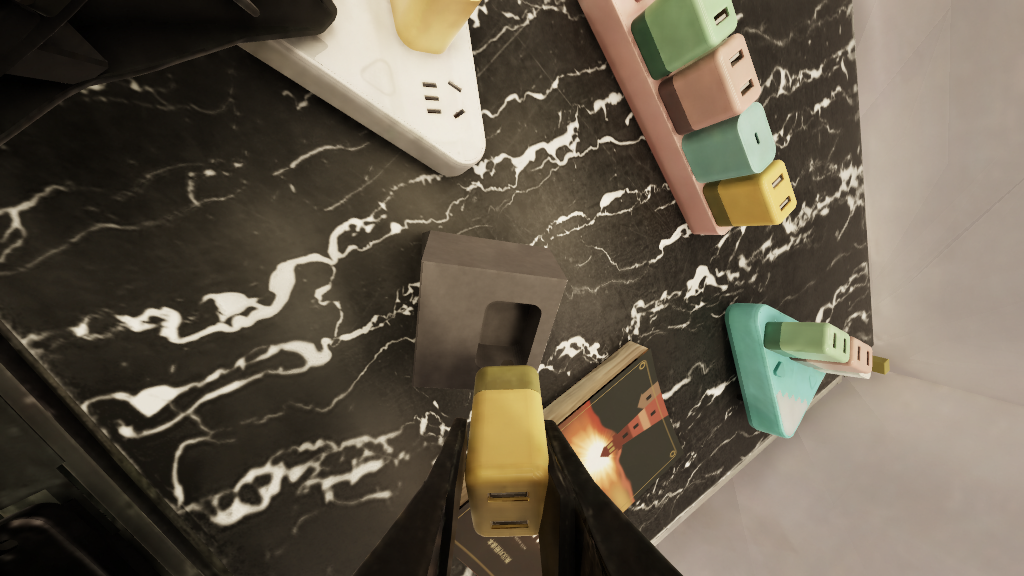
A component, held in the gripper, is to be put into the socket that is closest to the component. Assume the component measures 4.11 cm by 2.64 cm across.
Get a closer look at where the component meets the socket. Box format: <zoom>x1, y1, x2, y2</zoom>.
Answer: <zoom>290, 206, 660, 576</zoom>
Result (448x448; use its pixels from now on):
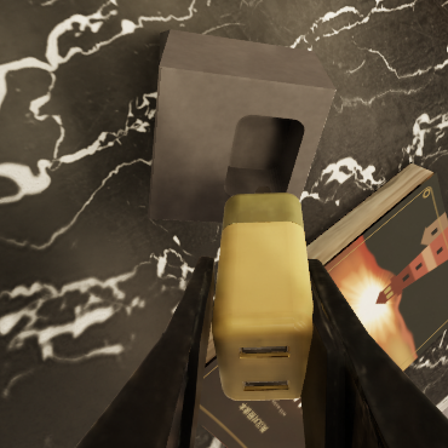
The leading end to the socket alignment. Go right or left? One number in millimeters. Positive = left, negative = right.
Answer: -2.3
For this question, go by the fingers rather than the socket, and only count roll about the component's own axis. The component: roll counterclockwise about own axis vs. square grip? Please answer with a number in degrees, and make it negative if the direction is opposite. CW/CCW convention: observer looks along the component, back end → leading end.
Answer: 6
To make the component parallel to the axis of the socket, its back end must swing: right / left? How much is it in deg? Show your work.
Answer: Leading end at (263, 199)
50 mm back along its center line: (264, 324)
If it were straight, that would be at (282, 322)
The difference has a component of 18.1 px left
At about 3.42 px/mm, that's 18.1 / 3.42 = 5.3 mm
Its back end leans asin(5.3 / 50) = 6° that way, so its leading end points right
Answer: 6° right
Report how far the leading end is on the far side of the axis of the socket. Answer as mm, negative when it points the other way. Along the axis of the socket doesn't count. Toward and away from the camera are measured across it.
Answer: 13.1
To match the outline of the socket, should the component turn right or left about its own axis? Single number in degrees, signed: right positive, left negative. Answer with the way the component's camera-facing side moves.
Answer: 13
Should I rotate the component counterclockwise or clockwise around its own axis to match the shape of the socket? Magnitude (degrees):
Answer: 13° clockwise
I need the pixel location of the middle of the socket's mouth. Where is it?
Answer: (263, 160)
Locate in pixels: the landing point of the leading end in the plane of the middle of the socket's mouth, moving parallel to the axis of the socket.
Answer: (261, 184)
